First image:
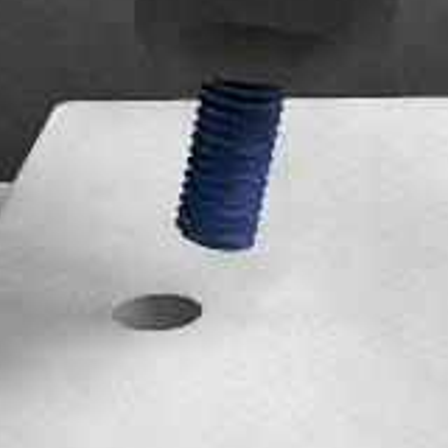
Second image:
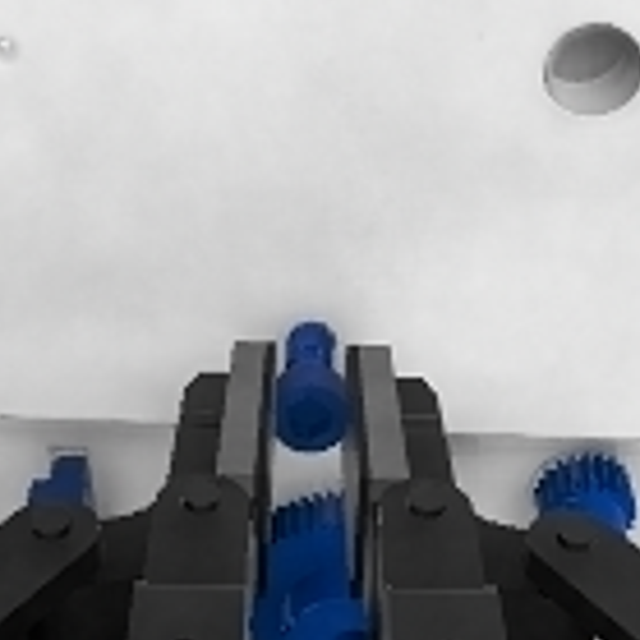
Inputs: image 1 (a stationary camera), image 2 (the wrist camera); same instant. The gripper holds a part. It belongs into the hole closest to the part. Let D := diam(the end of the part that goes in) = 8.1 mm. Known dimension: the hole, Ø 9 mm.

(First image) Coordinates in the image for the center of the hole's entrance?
[156, 311]
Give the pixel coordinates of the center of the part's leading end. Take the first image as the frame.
[214, 234]
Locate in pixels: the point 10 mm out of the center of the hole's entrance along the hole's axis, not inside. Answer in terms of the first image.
[151, 218]
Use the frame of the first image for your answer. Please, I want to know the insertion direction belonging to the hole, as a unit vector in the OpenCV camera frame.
[0.03, 0.90, 0.43]
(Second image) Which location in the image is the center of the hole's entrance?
[312, 341]
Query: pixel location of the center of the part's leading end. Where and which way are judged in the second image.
[309, 342]
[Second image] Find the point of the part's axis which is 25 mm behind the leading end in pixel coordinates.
[309, 410]
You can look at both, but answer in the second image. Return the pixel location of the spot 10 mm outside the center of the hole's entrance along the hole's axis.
[311, 375]
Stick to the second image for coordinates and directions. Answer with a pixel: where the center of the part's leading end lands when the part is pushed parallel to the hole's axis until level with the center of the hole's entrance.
[310, 315]
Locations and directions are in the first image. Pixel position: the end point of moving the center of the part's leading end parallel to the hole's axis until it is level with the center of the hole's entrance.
[217, 308]
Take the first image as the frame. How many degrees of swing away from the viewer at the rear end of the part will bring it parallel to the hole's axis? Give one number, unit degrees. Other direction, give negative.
2
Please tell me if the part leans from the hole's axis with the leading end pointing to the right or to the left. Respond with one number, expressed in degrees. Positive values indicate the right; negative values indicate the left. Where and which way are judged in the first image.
-13
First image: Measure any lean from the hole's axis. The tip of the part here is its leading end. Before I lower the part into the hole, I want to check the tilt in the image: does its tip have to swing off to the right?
Yes
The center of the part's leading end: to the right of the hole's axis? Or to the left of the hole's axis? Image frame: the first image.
Right
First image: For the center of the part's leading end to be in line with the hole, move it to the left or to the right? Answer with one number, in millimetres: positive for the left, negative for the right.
6.1
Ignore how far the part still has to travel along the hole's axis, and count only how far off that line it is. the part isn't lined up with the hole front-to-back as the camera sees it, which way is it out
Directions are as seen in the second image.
forward, toward the camera
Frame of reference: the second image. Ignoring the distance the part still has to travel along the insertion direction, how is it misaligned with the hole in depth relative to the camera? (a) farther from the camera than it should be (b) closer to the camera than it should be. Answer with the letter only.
b
